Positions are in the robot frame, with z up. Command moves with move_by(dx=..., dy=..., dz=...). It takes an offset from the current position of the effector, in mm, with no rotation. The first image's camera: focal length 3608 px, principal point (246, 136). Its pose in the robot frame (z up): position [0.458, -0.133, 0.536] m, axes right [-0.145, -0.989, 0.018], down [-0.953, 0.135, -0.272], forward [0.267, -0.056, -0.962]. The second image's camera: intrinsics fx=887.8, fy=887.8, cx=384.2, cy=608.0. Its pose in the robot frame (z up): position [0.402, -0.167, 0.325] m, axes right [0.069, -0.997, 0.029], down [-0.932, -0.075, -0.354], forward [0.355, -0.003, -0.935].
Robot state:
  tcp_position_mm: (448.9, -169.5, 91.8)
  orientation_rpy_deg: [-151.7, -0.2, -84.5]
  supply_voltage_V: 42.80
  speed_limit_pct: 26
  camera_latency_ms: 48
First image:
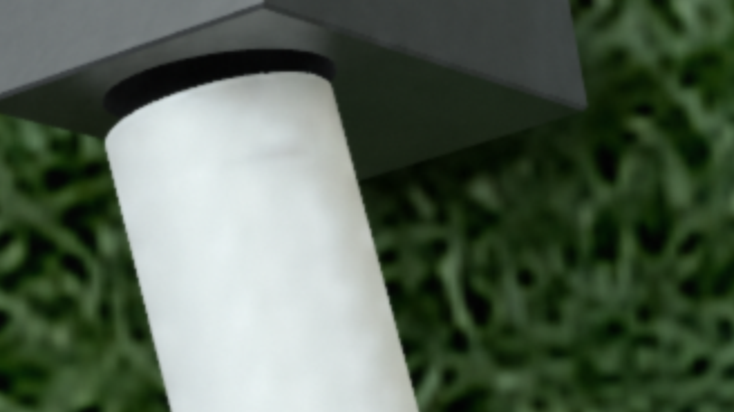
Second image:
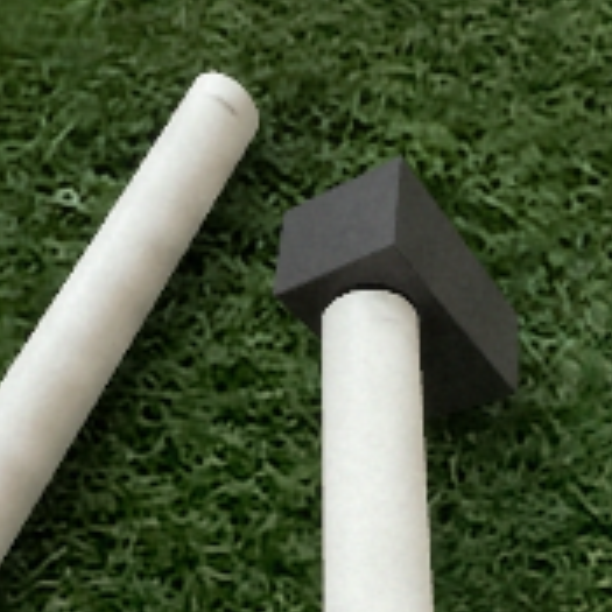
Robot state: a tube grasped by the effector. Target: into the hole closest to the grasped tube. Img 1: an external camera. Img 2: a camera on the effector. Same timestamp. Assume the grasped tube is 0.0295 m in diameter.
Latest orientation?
[-151.7, -0.2, -84.5]

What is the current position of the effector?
(448.9, -169.5, 91.8)
